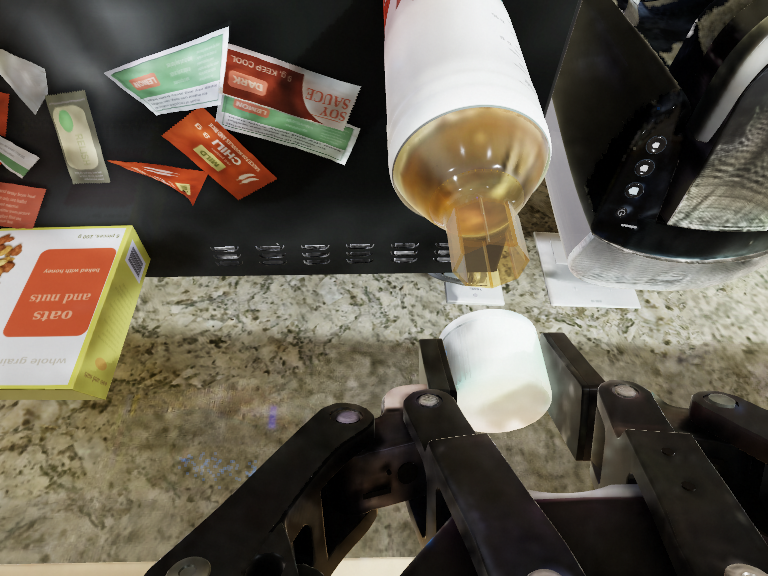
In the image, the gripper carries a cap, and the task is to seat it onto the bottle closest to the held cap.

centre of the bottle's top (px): (490, 266)
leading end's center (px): (486, 341)
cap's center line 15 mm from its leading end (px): (492, 379)
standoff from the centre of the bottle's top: 28 mm
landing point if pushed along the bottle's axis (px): (474, 272)
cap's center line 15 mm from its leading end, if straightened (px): (494, 384)

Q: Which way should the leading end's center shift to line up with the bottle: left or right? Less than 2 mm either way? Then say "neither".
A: right

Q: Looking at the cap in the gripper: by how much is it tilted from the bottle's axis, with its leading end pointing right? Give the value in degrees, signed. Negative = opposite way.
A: +1.0

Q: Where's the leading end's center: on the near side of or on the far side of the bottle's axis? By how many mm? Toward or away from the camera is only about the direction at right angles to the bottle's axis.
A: far side, 2 mm

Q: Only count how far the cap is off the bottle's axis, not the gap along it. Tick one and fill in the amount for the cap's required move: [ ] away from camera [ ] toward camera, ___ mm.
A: Toward camera, 2 mm

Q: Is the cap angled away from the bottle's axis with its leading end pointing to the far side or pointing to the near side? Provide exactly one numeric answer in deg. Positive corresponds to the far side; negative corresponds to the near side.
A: +10.7

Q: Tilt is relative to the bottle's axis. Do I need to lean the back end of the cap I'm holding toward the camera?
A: No.
